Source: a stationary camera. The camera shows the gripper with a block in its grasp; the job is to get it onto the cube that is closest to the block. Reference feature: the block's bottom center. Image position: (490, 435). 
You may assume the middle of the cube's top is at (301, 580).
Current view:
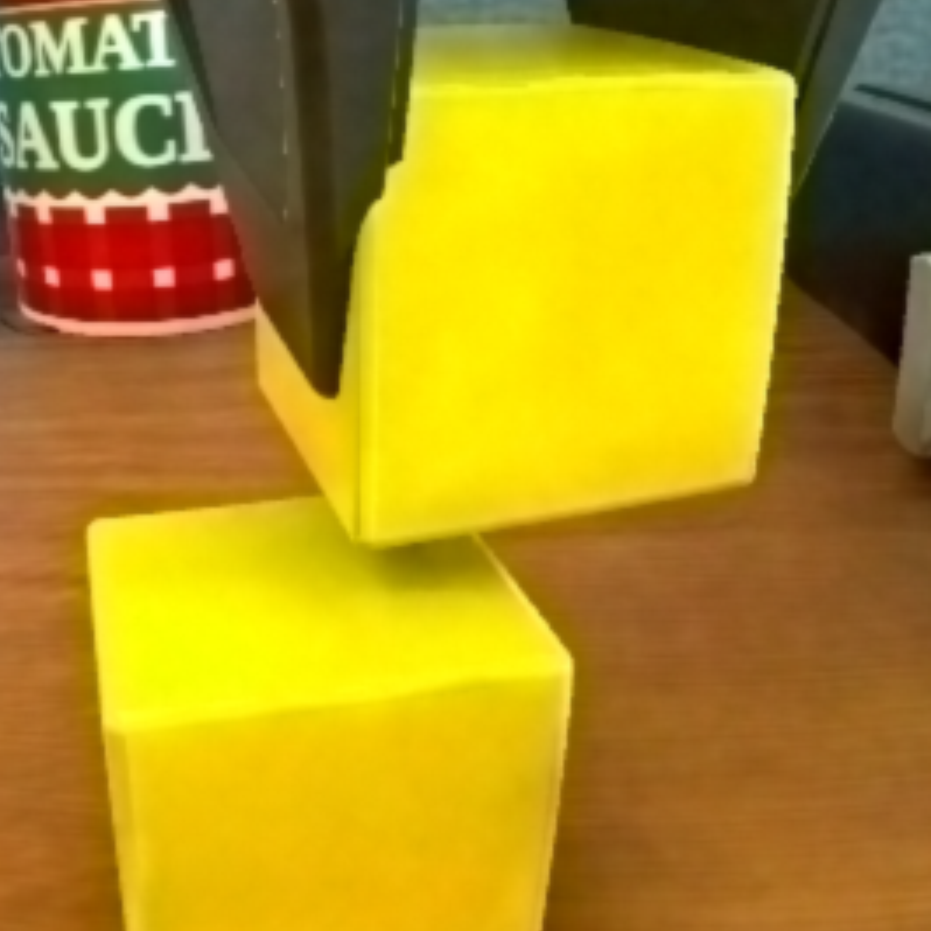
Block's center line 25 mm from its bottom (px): (499, 106)
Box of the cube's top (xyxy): [80, 476, 584, 725]
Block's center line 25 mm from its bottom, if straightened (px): (486, 102)
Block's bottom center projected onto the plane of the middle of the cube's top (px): (488, 498)
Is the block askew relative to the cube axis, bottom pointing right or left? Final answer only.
Left
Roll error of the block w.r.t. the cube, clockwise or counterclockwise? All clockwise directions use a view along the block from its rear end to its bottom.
Counterclockwise
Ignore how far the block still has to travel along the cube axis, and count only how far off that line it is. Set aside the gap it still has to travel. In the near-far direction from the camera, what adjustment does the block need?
Move it nearer the camera.
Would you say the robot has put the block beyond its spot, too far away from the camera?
Yes
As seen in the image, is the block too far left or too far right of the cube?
Too far right
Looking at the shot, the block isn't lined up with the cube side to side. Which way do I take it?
Left
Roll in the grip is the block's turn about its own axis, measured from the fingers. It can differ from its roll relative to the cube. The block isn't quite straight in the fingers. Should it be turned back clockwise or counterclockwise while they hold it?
It should be turned back counterclockwise, 8 degrees.
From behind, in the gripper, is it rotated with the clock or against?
with
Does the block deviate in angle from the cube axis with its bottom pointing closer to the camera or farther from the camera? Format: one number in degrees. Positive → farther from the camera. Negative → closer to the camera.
+4
